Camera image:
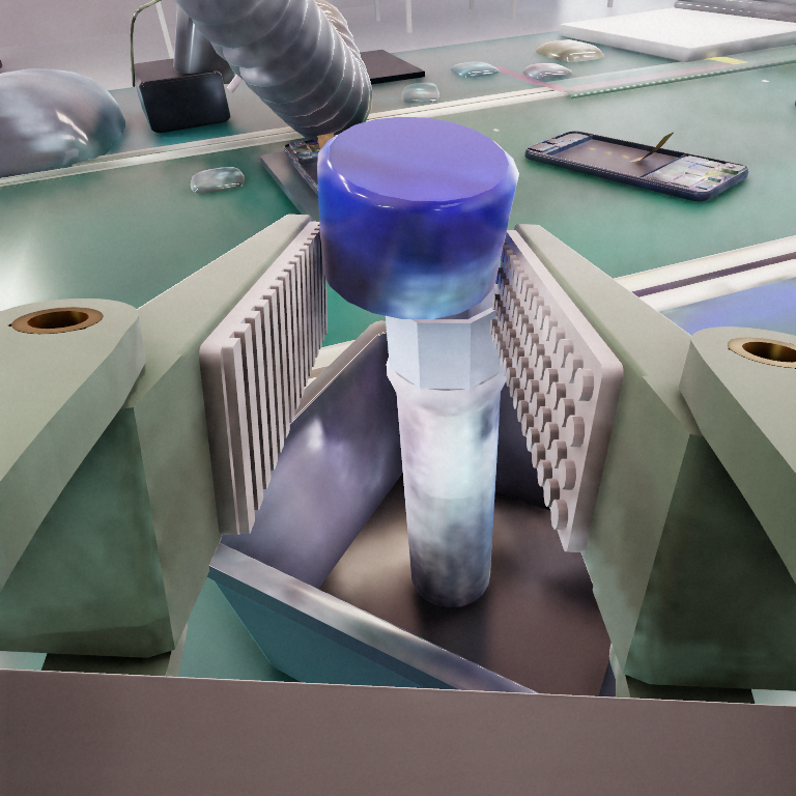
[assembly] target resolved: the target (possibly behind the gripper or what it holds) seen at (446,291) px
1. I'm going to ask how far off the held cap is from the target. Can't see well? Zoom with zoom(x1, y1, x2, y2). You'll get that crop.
zoom(140, 50, 510, 420)
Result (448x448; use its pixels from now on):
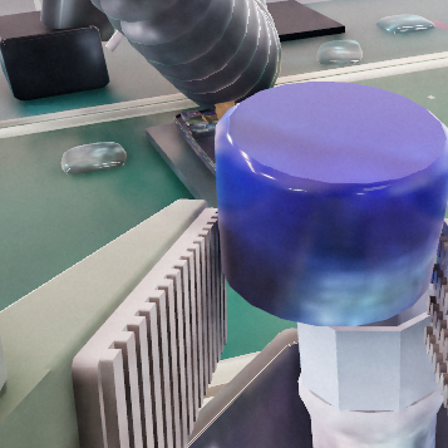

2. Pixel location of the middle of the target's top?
x=371, y=292

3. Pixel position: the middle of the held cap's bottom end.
x=326, y=257

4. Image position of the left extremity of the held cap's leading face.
x=219, y=251

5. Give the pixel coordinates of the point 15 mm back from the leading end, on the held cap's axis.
x=334, y=171

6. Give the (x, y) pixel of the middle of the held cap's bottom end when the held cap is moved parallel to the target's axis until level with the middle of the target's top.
x=330, y=331

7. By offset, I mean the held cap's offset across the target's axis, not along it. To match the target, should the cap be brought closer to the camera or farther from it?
Farther

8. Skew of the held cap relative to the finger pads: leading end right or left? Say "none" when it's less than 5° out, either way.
none

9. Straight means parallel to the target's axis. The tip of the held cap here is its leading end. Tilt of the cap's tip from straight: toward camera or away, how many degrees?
Away, 8.4°

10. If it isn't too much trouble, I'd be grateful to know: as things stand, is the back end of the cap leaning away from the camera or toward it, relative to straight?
Toward

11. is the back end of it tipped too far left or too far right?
right

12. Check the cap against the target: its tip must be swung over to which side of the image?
Right
